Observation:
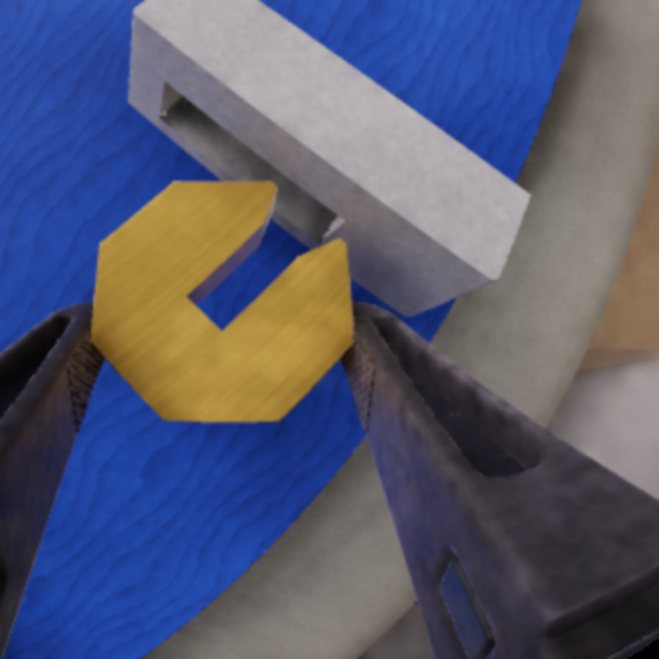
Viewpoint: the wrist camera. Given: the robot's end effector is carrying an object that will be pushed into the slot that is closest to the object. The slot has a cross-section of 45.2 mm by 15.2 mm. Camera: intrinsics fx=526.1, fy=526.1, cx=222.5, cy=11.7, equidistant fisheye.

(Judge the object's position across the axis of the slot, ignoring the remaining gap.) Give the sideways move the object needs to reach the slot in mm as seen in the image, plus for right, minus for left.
-17 mm
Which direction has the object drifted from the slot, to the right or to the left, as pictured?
It has drifted to the right.
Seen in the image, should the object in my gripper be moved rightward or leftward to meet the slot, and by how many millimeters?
Leftward, 17 mm
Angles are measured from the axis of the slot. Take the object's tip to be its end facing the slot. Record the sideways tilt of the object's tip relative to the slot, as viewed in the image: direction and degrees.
Right, 6°
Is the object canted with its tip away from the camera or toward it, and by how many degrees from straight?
Tip toward the camera, 8°
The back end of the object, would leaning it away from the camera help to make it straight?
No
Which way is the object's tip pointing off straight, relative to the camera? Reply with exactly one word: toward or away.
toward
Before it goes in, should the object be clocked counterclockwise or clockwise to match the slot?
clockwise
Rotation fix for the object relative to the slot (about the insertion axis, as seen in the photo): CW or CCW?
CW
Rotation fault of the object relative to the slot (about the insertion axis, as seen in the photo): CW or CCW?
CCW
